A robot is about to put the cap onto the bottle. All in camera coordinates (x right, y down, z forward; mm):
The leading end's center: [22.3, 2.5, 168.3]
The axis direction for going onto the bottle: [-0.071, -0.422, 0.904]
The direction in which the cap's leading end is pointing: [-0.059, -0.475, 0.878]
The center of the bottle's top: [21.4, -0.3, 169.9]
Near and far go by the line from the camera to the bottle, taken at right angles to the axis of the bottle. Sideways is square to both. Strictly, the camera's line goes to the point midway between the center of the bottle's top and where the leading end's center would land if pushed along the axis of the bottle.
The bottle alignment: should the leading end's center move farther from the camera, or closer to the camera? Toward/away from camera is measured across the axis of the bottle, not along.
Closer

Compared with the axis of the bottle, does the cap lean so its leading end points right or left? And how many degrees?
Right, 2 deg

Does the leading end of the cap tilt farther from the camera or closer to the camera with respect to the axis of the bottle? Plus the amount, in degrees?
Closer, 3 deg
